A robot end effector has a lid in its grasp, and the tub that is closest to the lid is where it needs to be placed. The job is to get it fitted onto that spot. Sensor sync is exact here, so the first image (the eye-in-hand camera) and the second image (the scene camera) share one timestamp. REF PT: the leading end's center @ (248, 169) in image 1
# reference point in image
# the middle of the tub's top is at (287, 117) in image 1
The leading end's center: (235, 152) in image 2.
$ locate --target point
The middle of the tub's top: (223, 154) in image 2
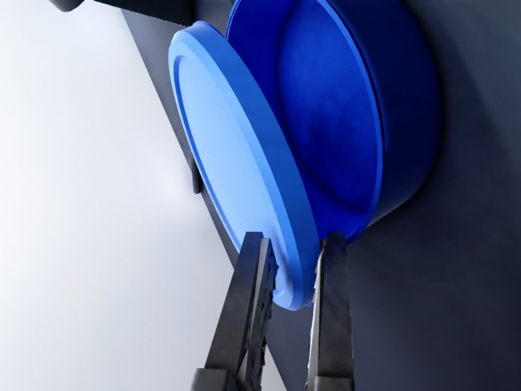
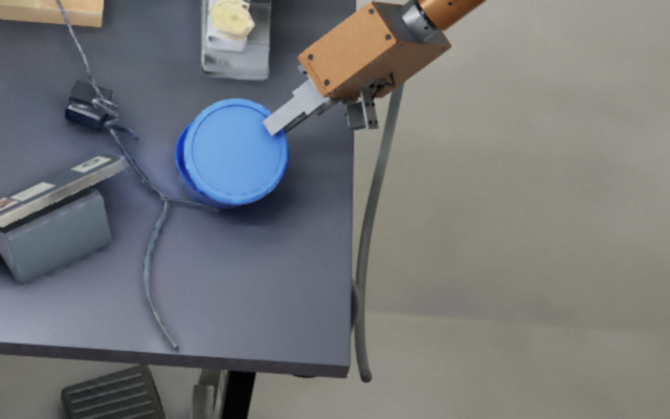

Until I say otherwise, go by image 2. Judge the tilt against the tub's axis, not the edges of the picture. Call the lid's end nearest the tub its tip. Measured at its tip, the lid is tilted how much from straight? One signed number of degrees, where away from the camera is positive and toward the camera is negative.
+10.9°

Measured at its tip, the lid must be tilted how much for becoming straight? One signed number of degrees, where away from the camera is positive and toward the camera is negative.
-10.9°

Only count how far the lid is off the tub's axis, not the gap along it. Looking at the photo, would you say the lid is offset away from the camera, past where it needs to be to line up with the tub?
No

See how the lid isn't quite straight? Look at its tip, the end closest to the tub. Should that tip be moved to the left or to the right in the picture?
Right

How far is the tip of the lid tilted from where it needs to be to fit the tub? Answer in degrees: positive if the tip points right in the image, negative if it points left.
-1.7°

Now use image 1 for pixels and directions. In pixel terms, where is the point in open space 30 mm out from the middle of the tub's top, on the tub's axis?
(205, 142)

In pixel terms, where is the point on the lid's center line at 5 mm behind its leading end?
(234, 175)

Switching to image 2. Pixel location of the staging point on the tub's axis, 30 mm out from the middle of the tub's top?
(225, 137)

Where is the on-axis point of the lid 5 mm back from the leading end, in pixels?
(236, 150)

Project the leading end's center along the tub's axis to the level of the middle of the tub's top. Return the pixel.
(234, 162)

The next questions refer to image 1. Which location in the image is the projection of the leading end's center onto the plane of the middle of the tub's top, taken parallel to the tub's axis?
(291, 154)

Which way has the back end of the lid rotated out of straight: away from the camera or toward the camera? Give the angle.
Away from the camera, 10.4°

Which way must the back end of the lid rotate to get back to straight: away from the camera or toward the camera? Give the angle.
Toward the camera, 10.4°
